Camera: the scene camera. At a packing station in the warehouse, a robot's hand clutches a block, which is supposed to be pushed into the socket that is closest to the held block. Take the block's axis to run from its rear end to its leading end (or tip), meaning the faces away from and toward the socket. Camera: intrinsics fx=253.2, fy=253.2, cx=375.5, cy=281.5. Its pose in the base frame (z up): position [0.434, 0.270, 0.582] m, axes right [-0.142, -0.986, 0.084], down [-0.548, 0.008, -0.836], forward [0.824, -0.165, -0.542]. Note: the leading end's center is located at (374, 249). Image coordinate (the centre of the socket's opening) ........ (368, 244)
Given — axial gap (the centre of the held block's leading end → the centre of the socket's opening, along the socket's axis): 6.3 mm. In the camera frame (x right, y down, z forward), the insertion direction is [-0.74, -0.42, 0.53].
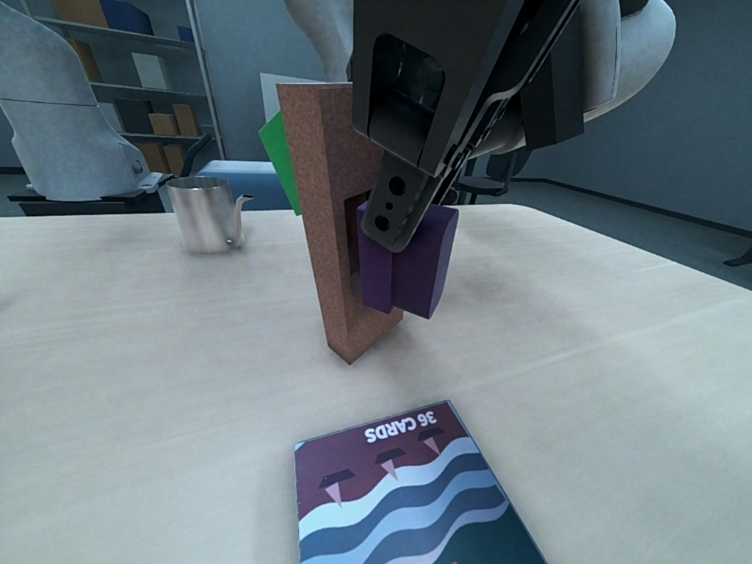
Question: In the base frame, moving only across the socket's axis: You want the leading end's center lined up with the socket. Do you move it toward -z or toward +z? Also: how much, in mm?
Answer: 0.3 mm +z

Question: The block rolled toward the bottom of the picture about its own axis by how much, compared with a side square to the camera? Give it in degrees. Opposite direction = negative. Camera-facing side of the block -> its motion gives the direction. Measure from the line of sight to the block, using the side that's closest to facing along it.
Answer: +36

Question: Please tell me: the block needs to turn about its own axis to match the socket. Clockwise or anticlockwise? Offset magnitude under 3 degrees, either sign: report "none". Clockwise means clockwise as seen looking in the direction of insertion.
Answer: none

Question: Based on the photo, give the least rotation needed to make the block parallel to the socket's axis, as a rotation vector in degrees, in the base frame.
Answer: [1, -1, -14]

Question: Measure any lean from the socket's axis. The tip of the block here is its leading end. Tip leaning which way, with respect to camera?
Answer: Toward the camera.

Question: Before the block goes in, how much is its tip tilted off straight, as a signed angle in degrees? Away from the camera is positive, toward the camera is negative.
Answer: -11°

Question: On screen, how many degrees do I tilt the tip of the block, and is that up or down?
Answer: 9°, up

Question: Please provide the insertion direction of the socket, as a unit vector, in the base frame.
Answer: [0.77, 0.64, 0.00]

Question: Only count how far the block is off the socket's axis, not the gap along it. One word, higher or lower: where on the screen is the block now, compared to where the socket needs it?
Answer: lower

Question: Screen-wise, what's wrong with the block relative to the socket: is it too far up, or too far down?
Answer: It's too far down on the screen.

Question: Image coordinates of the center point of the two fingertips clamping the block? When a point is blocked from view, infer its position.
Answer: (404, 211)

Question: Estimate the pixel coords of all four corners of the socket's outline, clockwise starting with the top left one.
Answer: (343, 199), (388, 183), (386, 274), (352, 297)

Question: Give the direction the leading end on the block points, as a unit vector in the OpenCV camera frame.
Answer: [-0.88, -0.30, 0.38]

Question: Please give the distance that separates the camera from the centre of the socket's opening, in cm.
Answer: 15.2 cm

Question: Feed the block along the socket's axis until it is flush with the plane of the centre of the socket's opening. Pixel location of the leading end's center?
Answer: (366, 245)
